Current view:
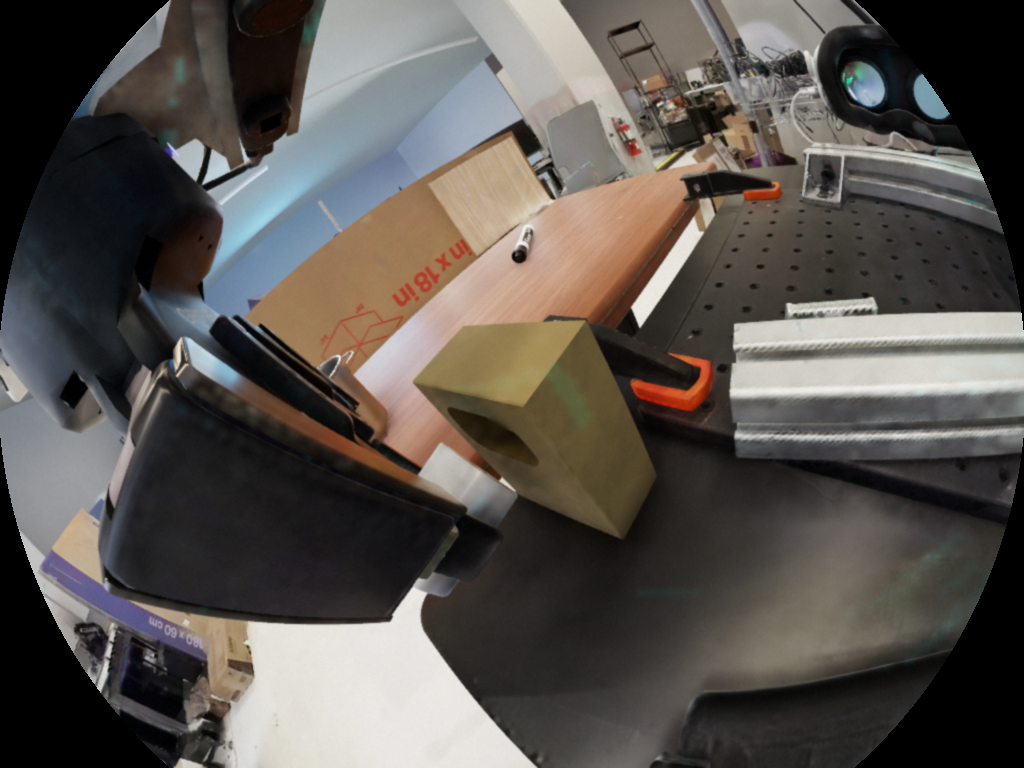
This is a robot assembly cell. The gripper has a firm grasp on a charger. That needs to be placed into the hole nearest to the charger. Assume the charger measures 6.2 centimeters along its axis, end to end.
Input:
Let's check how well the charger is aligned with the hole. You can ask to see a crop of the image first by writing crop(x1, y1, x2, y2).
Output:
crop(440, 350, 620, 530)
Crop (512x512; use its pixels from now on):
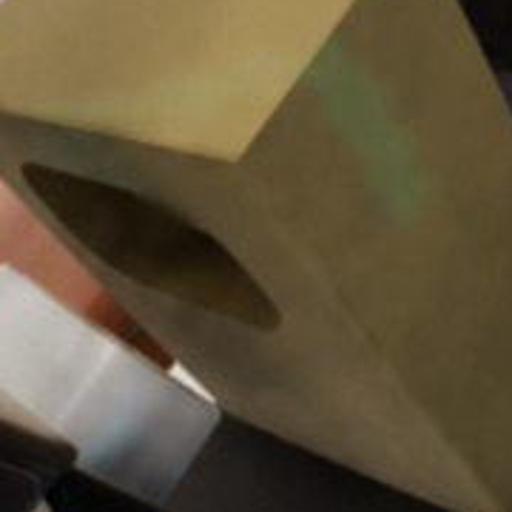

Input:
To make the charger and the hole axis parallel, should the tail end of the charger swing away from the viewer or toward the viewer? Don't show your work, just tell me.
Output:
Toward

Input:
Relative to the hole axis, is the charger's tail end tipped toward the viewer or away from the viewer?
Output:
Away

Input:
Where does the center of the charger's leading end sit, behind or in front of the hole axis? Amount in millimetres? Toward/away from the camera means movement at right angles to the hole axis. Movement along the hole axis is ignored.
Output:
Behind, 5.0 mm

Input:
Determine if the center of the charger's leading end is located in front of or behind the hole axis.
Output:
Behind

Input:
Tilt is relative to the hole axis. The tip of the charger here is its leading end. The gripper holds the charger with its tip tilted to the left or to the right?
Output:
The tip is tilted to the left.

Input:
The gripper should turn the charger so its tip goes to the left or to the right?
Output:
So the tip goes to the right.
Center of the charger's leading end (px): [108, 333]
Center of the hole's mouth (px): [143, 245]
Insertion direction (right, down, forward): [0.56, -0.72, 0.40]
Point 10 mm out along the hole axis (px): [98, 305]

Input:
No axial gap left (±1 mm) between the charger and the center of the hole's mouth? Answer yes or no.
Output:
No
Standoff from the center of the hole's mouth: 11.3 mm
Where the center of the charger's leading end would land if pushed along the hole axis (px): [157, 268]
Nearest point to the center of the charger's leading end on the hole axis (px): [92, 312]
